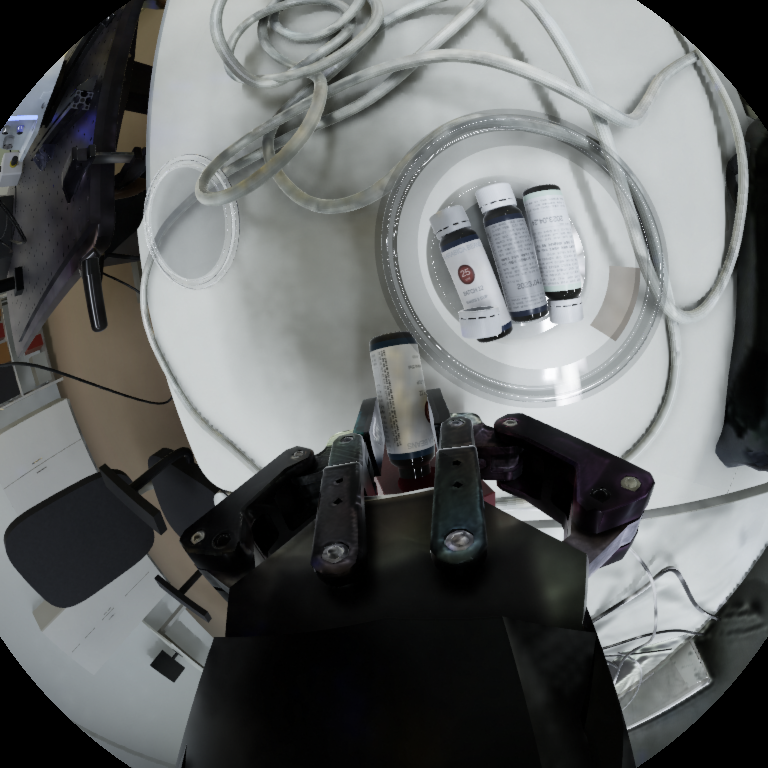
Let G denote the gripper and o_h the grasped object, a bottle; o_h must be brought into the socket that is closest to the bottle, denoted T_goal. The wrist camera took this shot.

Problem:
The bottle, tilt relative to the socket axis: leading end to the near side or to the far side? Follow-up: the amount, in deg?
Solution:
20° to the near side

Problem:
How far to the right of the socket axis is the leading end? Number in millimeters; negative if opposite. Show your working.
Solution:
Leading end at [415, 473], socket at [421, 479]
Gap along the axis ≈ 4.7 mm
Pushed straight in, it lands at [416, 481]
Its miss has a component of 5.0 px left
Scale that way ≈ 1.95 px/mm
Offset = 5.0 / 1.95 = 2.6 mm
Final answer: -2.6
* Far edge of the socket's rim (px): [419, 466]
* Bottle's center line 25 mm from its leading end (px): [407, 425]
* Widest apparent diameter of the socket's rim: 48 px
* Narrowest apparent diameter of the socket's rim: 28 px
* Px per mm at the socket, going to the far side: 1.1
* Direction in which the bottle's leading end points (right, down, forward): [0.17, 0.98, -0.03]
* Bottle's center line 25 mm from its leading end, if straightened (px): [407, 430]
